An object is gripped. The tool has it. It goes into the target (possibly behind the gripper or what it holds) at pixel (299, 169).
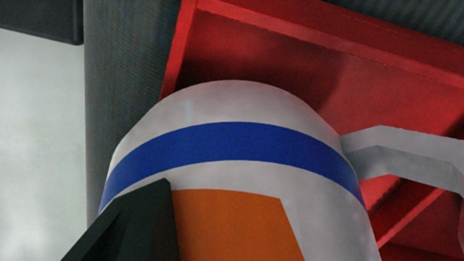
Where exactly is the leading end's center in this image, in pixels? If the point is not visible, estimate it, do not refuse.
(230, 155)
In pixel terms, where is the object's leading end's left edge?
(133, 159)
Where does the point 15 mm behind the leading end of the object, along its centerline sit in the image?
(231, 204)
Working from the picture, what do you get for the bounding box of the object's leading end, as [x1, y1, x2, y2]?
[131, 77, 329, 211]
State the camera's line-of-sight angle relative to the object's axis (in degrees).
48 degrees
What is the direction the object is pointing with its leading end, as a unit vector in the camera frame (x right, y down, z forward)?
[-0.02, -0.71, 0.71]
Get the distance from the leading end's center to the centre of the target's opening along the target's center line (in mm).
3.6 mm
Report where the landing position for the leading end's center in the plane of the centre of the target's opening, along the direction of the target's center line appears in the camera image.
(231, 144)
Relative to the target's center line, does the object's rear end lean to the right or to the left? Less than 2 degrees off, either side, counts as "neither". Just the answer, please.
right
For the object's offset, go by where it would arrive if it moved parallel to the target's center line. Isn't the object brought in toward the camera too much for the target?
Yes
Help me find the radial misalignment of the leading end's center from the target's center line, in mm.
20.2 mm
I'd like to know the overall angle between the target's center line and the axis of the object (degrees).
5 degrees
